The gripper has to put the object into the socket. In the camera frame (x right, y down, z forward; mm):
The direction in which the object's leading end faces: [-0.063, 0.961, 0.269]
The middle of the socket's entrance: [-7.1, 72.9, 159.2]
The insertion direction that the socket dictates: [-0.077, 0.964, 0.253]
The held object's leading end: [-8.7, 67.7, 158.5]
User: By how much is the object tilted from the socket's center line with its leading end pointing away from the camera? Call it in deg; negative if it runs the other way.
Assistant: 1
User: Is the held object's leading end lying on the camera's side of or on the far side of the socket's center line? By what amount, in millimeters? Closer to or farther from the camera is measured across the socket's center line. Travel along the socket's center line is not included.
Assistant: 0.6 mm to the far side
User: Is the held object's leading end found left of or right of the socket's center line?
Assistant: Left
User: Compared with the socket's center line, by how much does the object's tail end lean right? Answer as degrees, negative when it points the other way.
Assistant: -1
